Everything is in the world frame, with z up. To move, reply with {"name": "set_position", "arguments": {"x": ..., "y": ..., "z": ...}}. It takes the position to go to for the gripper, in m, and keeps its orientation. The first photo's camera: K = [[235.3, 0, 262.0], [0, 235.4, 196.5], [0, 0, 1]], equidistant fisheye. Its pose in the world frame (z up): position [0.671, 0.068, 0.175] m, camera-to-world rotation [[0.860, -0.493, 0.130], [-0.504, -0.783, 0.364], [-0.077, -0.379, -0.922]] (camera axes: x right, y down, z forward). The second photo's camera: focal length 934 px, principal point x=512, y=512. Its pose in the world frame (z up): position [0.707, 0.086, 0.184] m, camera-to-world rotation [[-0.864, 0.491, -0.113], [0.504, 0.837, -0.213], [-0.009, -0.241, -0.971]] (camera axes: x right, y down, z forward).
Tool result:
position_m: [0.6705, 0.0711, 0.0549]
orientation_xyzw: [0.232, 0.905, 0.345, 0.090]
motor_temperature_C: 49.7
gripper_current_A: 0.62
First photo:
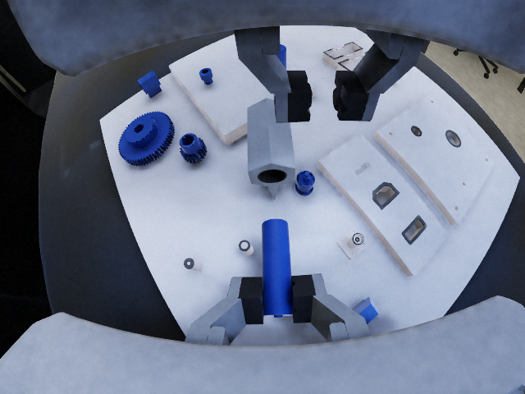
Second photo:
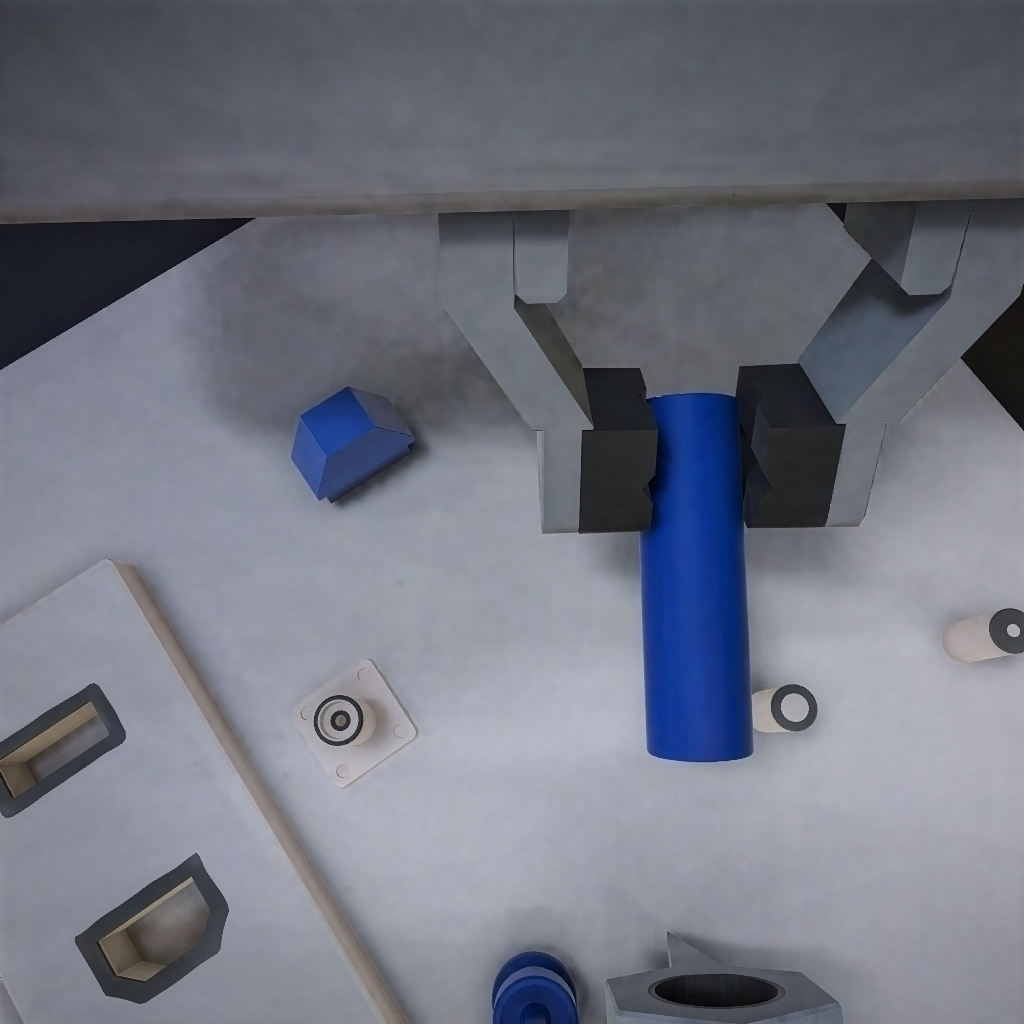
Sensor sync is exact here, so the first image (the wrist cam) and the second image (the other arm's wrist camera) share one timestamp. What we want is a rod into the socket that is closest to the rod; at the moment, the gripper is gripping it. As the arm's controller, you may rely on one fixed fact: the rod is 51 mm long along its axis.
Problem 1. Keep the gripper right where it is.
{"name": "set_position", "arguments": {"x": 0.6705, "y": 0.0711, "z": 0.0549}}
